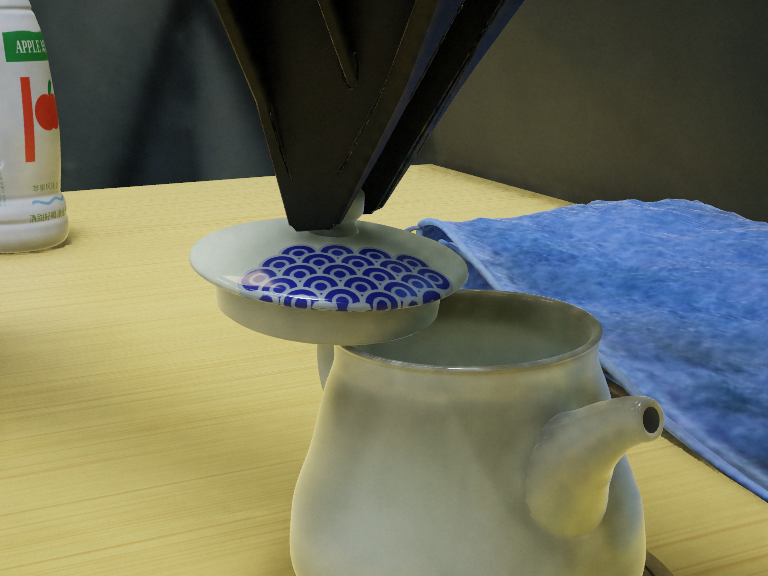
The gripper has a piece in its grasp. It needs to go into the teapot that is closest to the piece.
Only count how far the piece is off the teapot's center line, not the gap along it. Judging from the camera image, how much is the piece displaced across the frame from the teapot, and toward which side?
31.7 mm toward the left
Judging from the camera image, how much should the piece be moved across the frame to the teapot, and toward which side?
31.7 mm toward the right
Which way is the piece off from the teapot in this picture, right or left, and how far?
Left, 31.7 mm
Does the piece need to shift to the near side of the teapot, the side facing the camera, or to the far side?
near
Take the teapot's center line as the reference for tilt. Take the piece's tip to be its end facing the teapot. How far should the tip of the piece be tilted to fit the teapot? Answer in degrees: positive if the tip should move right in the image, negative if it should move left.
+6°
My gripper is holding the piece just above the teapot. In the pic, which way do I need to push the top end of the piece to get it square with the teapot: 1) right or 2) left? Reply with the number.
2
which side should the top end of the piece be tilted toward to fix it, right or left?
left
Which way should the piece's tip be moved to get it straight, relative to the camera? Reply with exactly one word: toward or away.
toward
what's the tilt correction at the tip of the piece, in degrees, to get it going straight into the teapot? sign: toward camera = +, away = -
+4°
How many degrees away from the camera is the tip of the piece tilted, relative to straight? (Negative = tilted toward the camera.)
4°
